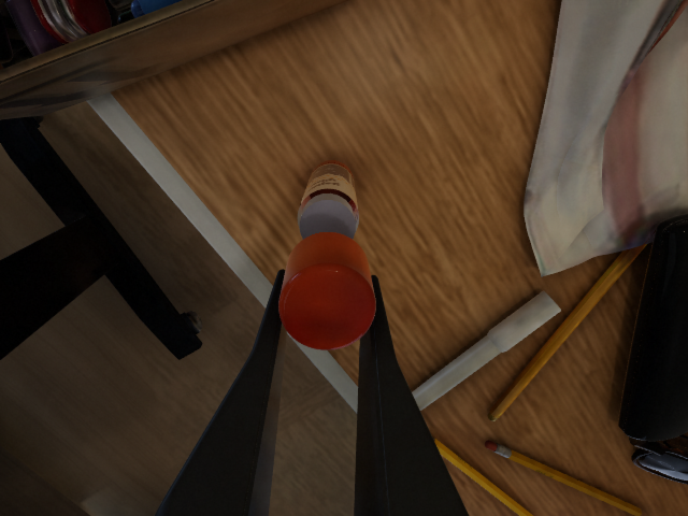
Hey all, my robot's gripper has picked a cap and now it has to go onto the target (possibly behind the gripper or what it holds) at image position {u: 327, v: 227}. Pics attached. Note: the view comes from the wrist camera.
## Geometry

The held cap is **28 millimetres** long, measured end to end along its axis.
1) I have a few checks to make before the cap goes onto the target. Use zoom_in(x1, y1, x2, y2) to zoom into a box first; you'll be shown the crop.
zoom_in(250, 150, 420, 320)
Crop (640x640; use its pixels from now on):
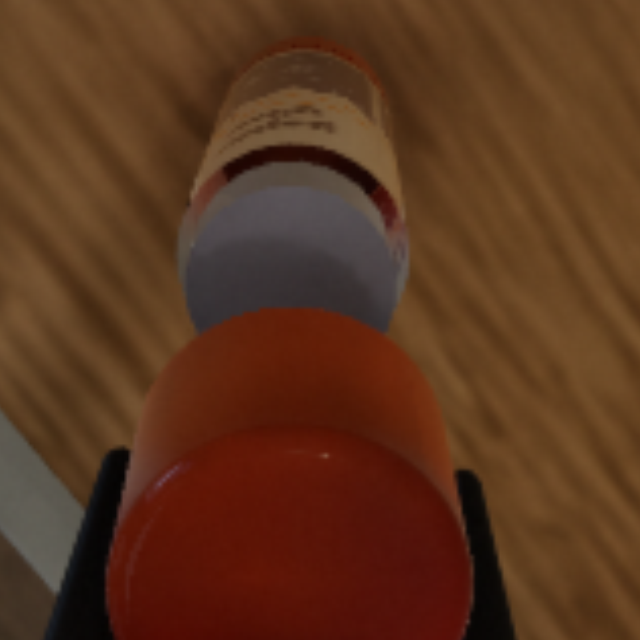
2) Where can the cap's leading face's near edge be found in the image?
(294, 305)
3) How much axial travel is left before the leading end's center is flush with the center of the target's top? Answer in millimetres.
31.6 mm
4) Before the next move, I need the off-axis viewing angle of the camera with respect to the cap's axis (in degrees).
23 degrees
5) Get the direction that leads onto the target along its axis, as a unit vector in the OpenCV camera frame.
[-0.03, -0.36, 0.93]
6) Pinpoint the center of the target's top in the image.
(291, 289)
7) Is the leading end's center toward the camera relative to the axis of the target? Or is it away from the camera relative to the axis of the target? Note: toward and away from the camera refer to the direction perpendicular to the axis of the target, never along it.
Away
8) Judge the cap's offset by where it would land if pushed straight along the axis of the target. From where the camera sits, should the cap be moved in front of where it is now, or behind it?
in front
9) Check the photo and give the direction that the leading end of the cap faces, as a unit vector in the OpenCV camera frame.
[-0.05, -0.37, 0.93]
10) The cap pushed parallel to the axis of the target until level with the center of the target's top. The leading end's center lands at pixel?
(293, 334)
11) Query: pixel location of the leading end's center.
(291, 453)
